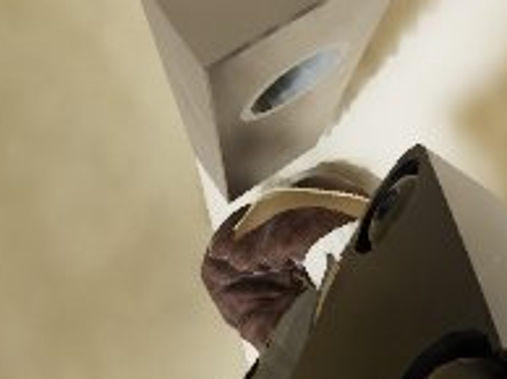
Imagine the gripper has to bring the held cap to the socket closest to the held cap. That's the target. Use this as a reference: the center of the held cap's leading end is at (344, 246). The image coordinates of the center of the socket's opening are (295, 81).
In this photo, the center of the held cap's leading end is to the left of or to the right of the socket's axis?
Left
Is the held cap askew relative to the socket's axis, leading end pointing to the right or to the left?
Right
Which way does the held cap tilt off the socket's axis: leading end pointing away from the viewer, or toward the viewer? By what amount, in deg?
26° away
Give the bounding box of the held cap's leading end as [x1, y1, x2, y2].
[303, 218, 384, 272]
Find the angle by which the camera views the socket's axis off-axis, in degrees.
77
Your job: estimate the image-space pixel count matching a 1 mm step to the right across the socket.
5.9
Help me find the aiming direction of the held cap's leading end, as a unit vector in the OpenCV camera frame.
[-0.41, -0.82, 0.39]
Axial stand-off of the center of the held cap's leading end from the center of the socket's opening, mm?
27.9 mm
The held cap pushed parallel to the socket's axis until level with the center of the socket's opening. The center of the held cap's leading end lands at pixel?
(252, 115)
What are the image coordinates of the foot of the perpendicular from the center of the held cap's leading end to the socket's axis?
(390, 215)
